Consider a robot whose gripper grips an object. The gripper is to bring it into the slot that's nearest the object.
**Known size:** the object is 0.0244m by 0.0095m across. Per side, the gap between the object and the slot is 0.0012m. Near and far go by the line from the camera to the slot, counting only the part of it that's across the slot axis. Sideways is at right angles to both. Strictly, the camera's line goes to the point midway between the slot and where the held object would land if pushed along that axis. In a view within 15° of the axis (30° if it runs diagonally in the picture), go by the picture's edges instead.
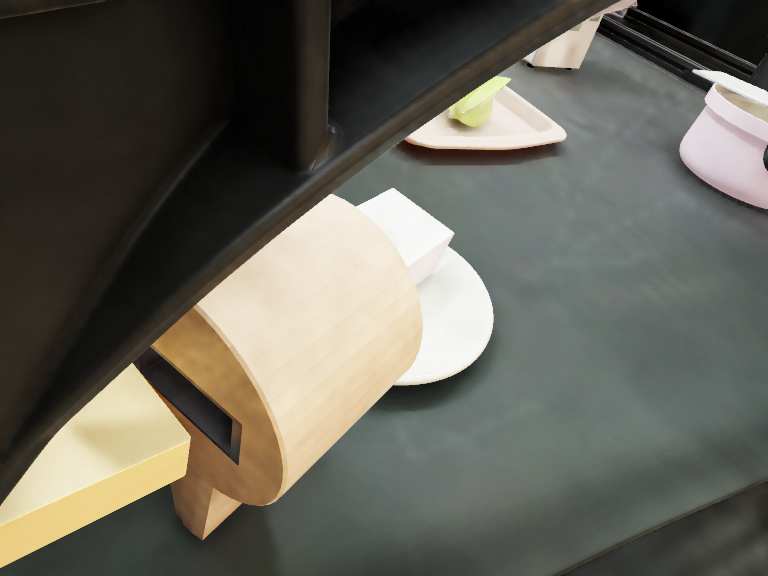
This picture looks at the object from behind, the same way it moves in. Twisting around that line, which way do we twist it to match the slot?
Clockwise.
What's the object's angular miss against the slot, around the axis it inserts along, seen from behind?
5.3 degrees counterclockwise
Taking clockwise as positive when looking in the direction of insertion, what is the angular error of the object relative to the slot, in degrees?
-5.3°
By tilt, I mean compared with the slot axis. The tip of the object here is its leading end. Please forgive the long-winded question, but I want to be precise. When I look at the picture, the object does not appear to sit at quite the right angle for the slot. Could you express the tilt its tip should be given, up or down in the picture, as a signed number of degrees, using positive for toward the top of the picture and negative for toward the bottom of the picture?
+13.6°
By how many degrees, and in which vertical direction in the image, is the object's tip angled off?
13.6° down
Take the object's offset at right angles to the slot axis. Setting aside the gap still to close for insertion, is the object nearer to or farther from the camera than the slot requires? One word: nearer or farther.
farther
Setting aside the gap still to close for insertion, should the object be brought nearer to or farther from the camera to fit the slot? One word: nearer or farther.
nearer
